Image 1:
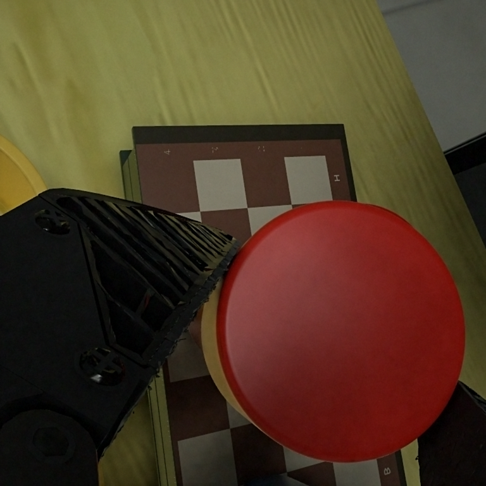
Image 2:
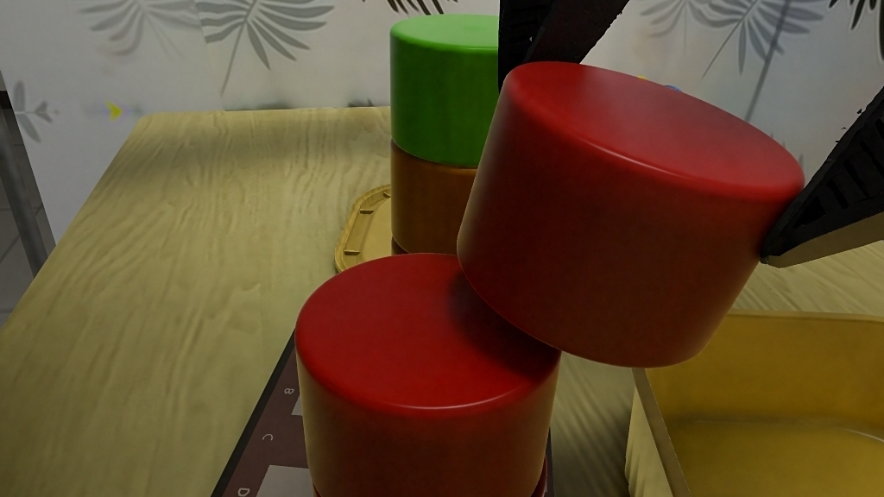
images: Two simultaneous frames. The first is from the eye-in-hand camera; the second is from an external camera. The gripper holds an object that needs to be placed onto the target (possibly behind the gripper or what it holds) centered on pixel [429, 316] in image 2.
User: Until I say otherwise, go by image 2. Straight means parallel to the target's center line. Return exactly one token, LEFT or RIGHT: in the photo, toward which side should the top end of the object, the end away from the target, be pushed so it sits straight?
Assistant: LEFT

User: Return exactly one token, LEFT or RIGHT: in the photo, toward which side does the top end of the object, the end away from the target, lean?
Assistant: RIGHT

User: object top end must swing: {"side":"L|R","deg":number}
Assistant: {"side":"L","deg":12}

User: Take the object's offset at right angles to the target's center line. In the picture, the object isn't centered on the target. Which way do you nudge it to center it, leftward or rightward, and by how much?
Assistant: Leftward, 29.9 mm

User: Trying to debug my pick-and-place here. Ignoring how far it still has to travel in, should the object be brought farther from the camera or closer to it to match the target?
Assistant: Closer
